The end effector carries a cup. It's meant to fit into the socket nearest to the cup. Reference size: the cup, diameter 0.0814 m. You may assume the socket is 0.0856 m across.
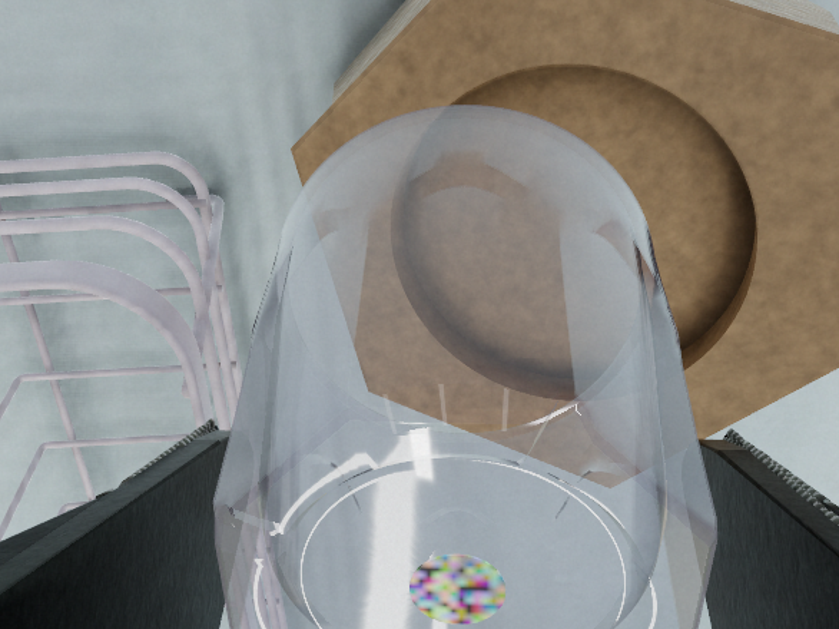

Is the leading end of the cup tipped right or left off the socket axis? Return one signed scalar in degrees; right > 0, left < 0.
-13
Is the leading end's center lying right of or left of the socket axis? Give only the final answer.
Left
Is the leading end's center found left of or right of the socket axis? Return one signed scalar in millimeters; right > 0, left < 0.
-16
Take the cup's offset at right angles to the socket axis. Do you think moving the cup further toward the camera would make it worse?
No
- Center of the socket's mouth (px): [561, 248]
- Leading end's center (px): [462, 289]
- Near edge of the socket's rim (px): [645, 79]
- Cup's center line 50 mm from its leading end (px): [459, 424]
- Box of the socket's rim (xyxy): [390, 64, 756, 400]
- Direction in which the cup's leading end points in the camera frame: [0.08, -0.50, 0.86]
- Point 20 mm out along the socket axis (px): [548, 284]
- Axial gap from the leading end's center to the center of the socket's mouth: 27 mm
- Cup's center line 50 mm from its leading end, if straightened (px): [392, 415]
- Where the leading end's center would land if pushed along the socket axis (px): [489, 241]
